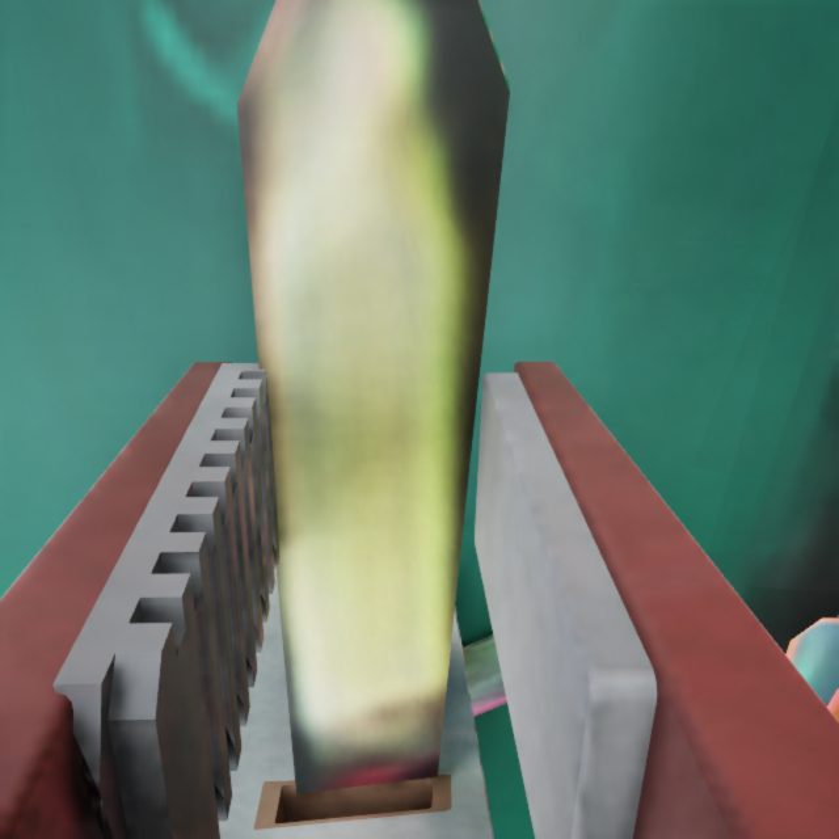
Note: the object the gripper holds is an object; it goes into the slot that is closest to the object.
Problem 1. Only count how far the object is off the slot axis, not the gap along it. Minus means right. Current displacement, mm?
-1.6 mm
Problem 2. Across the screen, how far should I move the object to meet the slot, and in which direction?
1.6 mm to the left
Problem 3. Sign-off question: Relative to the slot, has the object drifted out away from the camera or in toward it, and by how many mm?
Out away from the camera, 2.6 mm
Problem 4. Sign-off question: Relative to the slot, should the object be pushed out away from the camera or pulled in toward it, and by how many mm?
In toward the camera, 2.6 mm
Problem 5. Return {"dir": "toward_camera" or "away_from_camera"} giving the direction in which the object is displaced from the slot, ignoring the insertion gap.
{"dir": "away_from_camera"}
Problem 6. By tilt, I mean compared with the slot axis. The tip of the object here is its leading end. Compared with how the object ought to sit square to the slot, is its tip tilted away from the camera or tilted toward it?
Away from the camera
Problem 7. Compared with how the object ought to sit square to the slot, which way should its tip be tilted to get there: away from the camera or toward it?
Toward it
